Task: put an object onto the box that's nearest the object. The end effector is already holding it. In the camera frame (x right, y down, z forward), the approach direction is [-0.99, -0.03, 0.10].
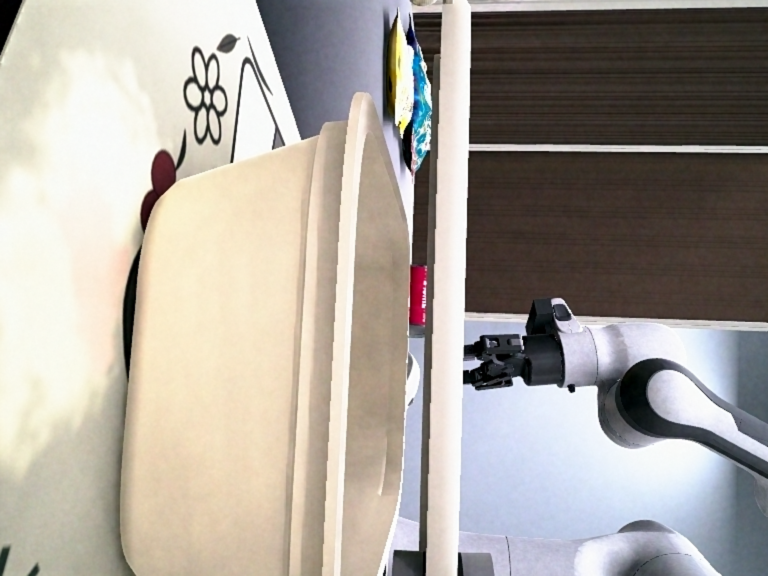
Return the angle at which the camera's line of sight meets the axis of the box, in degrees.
85.2 degrees
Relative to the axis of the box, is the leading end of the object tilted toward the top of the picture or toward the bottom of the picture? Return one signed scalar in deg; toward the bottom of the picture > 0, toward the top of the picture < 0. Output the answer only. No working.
0.2
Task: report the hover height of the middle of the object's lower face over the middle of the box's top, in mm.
12.8 mm
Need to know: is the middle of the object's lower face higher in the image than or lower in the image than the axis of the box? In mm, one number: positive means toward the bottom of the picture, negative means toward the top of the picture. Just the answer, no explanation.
-18.9
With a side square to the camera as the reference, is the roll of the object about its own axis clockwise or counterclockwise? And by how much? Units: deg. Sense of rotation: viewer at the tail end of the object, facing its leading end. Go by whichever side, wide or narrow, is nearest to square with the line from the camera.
Clockwise, 1.5 degrees
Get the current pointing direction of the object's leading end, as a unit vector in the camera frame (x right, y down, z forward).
[-0.99, -0.03, 0.10]
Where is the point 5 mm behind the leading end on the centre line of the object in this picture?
(449, 315)
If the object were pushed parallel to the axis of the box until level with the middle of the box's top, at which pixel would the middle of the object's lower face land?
(392, 313)
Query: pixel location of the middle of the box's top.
(390, 373)
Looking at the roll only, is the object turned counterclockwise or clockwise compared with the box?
Counterclockwise
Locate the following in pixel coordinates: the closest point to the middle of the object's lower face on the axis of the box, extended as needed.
(431, 375)
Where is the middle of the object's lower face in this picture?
(433, 314)
